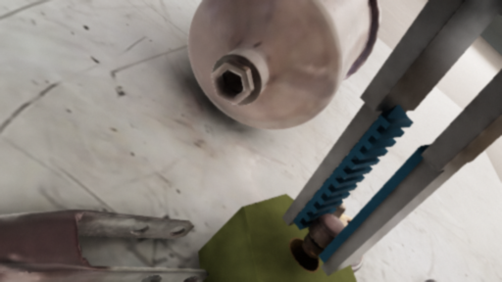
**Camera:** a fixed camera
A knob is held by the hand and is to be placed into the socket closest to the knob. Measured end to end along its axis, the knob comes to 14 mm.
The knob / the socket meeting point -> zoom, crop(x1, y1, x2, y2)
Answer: crop(260, 182, 360, 282)
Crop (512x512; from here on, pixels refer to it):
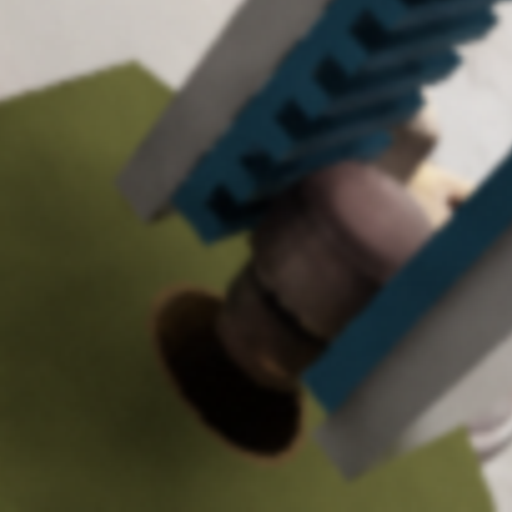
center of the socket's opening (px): (231,369)
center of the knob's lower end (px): (261,346)
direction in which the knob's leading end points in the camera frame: [-0.48, 0.72, 0.50]
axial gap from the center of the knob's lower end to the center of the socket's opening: 4.4 mm
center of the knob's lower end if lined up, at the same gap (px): (272,335)
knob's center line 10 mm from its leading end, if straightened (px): (361,264)
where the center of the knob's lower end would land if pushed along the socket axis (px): (220,380)
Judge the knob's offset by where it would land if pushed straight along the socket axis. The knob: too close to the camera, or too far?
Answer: Too close
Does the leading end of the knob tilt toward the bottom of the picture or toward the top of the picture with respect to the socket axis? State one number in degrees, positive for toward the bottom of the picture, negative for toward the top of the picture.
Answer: 6
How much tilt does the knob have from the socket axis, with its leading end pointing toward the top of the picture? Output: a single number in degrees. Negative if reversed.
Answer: -6
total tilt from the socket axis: 7°
